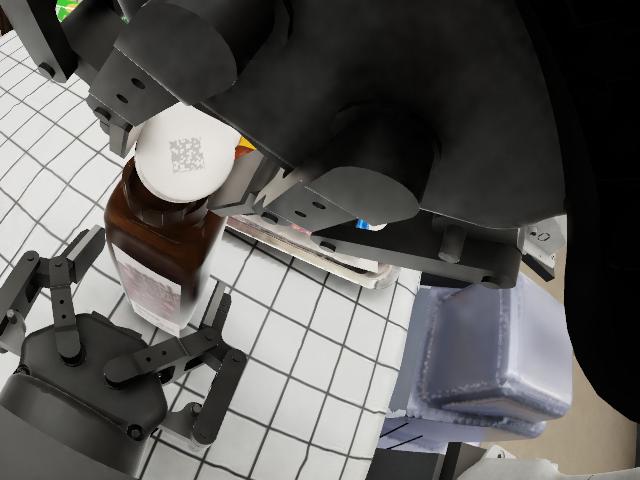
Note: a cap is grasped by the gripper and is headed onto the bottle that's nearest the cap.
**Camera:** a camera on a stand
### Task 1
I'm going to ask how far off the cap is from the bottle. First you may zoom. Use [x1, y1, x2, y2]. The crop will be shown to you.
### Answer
[100, 90, 310, 300]
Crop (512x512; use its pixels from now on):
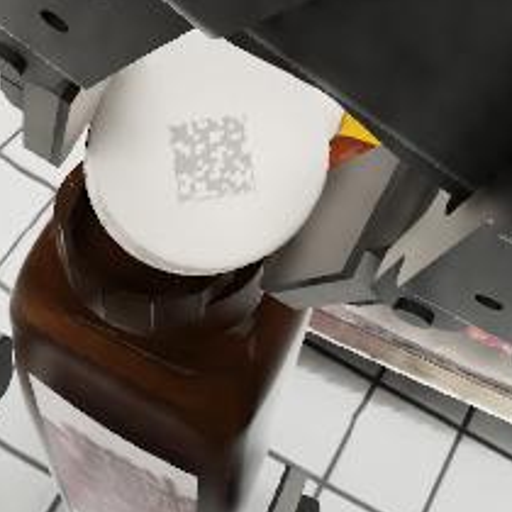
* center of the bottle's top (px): (153, 221)
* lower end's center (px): (199, 157)
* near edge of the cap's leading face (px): (181, 274)
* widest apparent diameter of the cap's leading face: 231 px
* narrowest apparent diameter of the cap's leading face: 224 px
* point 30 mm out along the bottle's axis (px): (161, 97)
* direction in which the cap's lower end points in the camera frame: [-0.55, -0.09, 0.83]
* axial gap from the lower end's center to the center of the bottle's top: 12.0 mm
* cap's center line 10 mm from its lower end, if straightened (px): (205, 115)
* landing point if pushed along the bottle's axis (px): (193, 201)

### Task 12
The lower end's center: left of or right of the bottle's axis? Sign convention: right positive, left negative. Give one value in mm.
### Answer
7.0

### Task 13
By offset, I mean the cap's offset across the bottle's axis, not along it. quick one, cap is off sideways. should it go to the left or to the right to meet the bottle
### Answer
to the left

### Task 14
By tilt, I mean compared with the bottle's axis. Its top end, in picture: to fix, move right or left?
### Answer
left

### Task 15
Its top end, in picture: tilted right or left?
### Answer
right

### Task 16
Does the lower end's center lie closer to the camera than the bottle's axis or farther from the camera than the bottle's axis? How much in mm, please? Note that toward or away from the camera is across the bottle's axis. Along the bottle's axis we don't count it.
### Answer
4.7 mm farther

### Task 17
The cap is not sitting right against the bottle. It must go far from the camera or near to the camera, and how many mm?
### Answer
Near to the camera, by 4.7 mm.

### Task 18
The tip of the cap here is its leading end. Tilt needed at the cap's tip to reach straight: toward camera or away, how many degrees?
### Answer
Toward, 31°

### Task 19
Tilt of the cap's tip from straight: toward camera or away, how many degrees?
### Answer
Away, 31°
